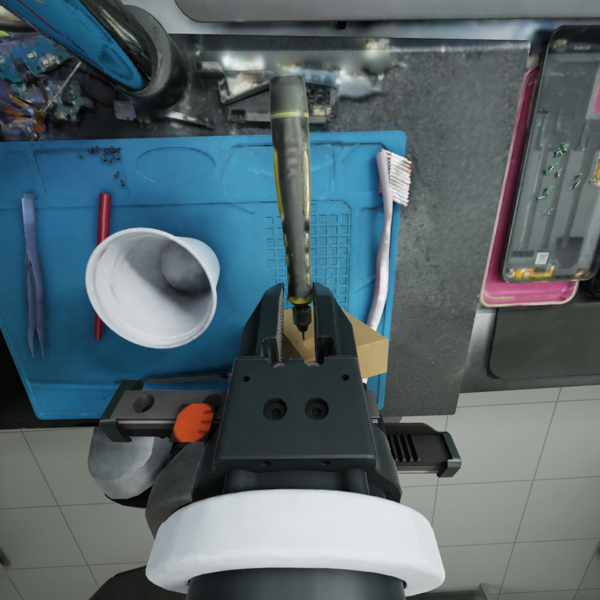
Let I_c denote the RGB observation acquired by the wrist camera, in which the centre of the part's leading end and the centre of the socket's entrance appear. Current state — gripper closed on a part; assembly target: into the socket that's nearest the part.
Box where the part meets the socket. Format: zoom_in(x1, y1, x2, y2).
zoom_in(280, 280, 380, 380)
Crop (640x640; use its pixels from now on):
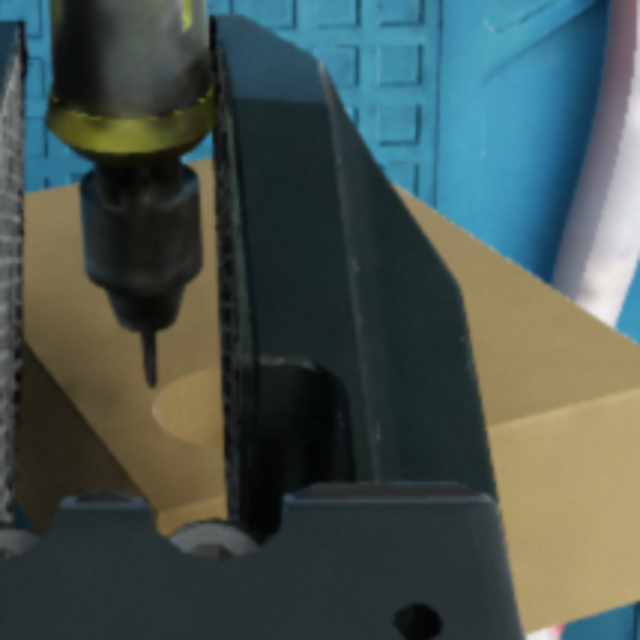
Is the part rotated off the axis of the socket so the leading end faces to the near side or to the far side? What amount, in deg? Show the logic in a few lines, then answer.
If it were straight, the part would be seen about 62° from end-on
It's seen about 56° from end-on
Its rear end leans 62 - 56 = 6° to the near side, so its leading end points to the far side
So: 6° to the far side
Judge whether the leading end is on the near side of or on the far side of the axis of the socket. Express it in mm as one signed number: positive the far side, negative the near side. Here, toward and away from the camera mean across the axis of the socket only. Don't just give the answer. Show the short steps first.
Leading end at (151,385), socket at (236,405)
Gap along the axis ≈ 2.6 mm
Pushed straight in, it lands at (153,411)
Its miss has a component of 1.8 px to the near side
Scale that way ≈ 5.24 px/mm
Offset = 1.8 / 5.24 = 0.3 mm
So: -0.3
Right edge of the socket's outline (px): (320,401)
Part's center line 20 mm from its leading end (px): (139,193)
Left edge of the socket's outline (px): (152,409)
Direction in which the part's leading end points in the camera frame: [0.06, 0.90, 0.44]
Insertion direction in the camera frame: [0.06, 0.94, 0.34]
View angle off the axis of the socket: 62°
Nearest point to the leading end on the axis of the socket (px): (235,380)
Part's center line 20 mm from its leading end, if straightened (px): (139,182)
